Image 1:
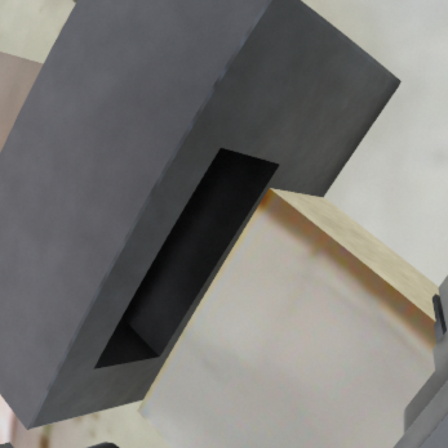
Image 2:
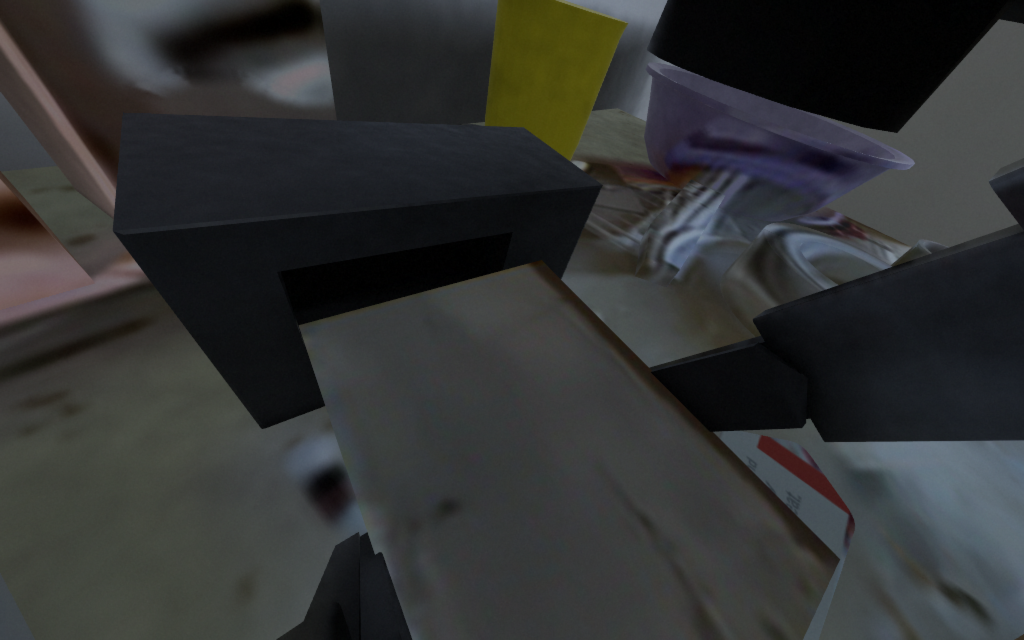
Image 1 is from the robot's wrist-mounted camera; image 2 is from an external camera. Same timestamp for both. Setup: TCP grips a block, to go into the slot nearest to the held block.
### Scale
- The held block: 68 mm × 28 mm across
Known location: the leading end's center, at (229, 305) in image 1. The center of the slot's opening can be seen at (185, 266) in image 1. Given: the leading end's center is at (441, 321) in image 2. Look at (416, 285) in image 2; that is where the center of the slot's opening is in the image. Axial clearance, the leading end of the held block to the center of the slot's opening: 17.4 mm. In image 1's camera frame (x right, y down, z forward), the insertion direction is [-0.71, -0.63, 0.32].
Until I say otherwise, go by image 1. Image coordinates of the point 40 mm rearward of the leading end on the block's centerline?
(344, 410)
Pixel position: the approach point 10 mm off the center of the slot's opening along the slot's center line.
(209, 289)
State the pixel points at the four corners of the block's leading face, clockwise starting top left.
(269, 188), (325, 198), (200, 392), (136, 410)
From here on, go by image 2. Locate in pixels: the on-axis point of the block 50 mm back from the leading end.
(540, 474)
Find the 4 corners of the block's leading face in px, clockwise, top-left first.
(298, 325), (541, 260), (522, 318), (326, 391)
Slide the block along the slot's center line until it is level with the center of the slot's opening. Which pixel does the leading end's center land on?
(418, 283)
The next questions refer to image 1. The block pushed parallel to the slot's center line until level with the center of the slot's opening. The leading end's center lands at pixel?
(185, 264)
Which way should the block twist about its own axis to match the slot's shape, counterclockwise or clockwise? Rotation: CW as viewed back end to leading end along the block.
Clockwise
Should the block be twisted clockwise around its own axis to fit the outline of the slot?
Yes
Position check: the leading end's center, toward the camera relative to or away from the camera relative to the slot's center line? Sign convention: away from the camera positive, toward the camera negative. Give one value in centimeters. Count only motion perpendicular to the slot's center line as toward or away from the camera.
-0.06
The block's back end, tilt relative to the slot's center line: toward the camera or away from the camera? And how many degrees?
Toward, 0.7°
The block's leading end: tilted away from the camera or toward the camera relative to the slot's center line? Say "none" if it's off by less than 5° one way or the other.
none
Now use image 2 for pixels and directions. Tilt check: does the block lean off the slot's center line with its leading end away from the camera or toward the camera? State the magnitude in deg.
Away, 0.5°
